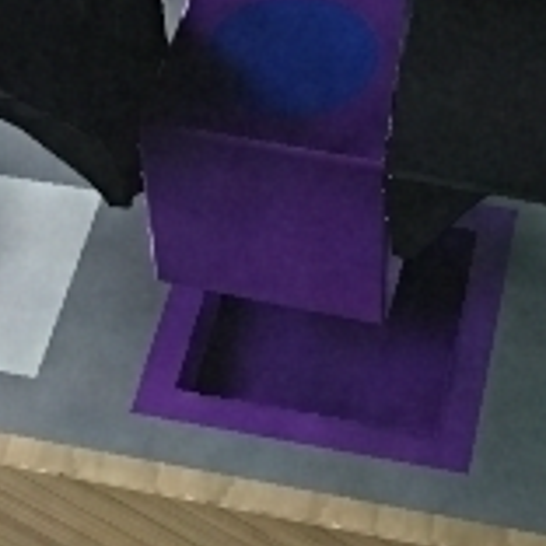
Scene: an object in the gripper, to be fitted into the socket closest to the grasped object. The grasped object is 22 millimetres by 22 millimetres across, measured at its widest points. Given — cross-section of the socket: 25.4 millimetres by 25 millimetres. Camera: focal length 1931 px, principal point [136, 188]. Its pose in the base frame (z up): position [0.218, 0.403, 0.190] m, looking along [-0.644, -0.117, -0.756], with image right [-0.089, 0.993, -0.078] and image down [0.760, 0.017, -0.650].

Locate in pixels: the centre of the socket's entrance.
[329, 308]
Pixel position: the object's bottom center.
[297, 216]
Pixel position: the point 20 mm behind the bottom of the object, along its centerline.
[292, 70]
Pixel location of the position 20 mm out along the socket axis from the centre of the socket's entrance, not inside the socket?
[328, 174]
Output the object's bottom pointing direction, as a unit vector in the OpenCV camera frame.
[0.08, 0.65, 0.75]
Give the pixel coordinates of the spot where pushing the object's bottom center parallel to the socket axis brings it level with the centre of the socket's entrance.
[298, 278]
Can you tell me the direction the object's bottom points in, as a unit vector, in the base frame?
[0.00, 0.01, -1.00]
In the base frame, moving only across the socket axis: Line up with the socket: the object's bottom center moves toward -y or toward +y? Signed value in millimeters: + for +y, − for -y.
3
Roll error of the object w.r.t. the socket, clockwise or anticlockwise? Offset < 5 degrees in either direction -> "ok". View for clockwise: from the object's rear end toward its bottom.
ok
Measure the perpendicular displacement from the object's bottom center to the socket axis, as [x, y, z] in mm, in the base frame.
[3.5, 3.1, 0.0]
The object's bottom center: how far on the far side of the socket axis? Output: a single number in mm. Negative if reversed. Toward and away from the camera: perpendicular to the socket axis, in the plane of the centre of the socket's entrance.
4
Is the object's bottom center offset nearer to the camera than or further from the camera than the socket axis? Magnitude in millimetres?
further, 4 mm
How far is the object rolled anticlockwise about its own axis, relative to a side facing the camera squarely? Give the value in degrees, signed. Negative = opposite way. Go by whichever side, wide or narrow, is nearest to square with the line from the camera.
-16
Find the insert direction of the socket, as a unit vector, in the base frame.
[0.00, 0.00, -1.00]
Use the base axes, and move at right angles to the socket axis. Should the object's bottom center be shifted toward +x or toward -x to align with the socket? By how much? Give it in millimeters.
+x, 4 mm
